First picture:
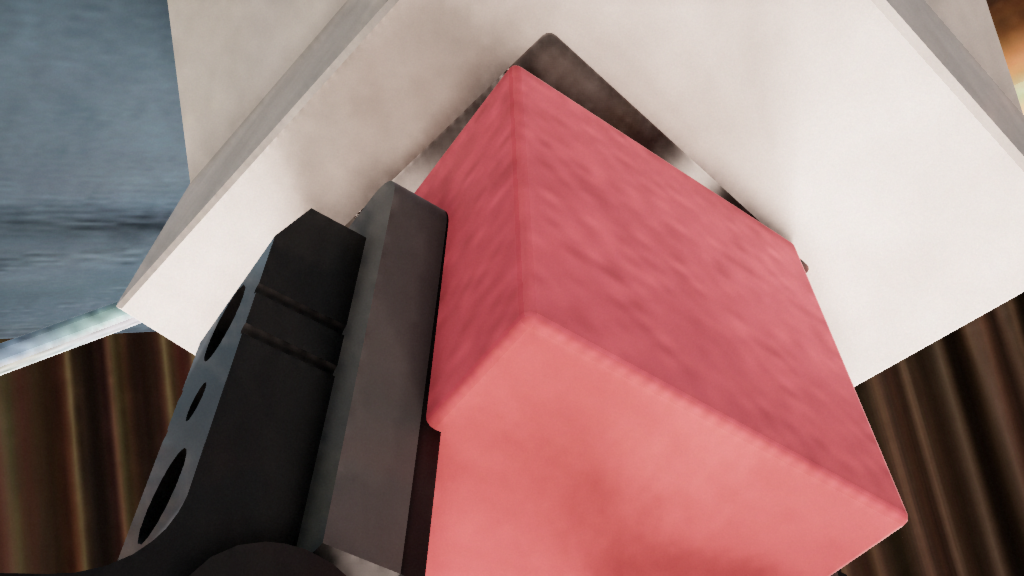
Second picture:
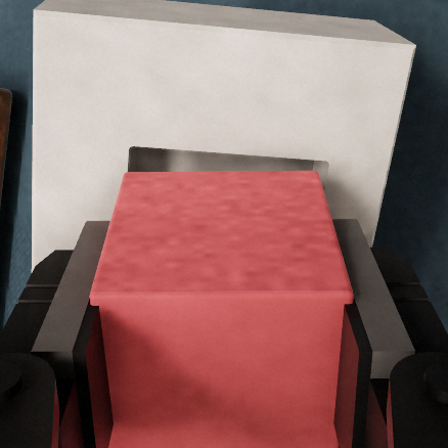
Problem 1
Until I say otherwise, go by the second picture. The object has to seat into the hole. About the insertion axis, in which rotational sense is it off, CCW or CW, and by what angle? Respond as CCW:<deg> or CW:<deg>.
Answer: CCW:7

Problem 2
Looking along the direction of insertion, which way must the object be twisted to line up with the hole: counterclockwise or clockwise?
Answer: clockwise

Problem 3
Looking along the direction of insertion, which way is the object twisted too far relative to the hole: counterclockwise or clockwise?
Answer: counterclockwise

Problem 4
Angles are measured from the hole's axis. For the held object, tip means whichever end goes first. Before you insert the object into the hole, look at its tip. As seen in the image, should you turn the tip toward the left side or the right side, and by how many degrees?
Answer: The left side, 5 degrees

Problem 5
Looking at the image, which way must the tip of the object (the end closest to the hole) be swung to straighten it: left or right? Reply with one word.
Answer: left

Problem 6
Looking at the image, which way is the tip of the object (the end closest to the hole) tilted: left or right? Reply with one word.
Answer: right

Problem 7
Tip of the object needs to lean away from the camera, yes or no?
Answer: Yes
